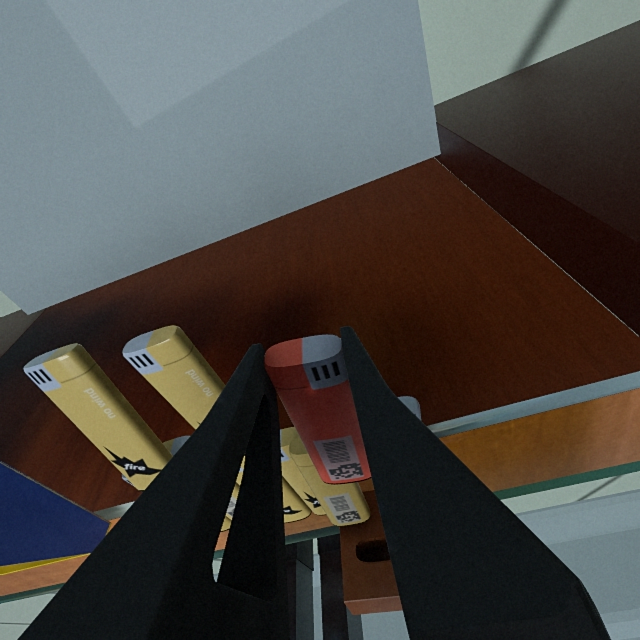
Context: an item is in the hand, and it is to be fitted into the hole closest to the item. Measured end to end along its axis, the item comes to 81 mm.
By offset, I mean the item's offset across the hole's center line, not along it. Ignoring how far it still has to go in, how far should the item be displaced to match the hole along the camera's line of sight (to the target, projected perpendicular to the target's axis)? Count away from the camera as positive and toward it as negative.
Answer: -3.6 mm

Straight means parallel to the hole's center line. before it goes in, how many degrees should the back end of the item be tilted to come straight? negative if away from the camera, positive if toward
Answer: -4°

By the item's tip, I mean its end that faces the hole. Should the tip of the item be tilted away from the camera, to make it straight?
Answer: No

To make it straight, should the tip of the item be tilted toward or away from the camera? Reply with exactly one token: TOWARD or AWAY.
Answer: TOWARD
